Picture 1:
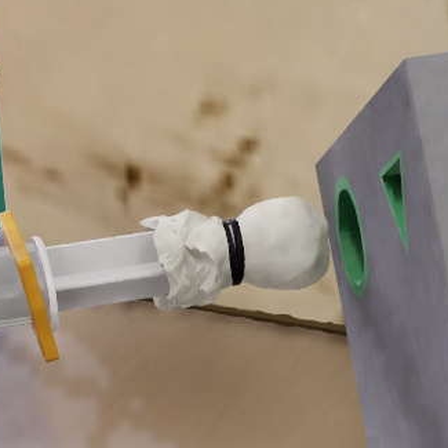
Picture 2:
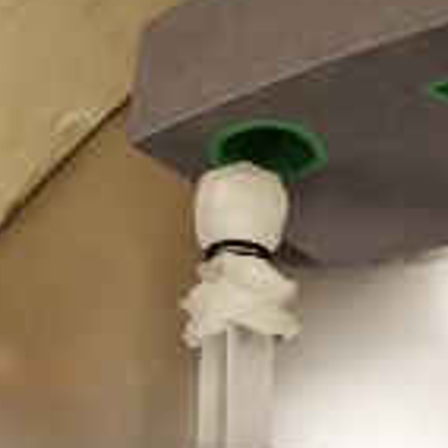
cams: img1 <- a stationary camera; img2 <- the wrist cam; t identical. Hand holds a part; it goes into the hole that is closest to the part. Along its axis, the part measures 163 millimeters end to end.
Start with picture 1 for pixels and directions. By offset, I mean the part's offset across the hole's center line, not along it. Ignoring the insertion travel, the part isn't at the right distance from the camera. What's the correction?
Bring it closer to the camera.
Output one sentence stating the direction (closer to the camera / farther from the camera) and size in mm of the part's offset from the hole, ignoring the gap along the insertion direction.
The part is 6 mm farther from the camera.
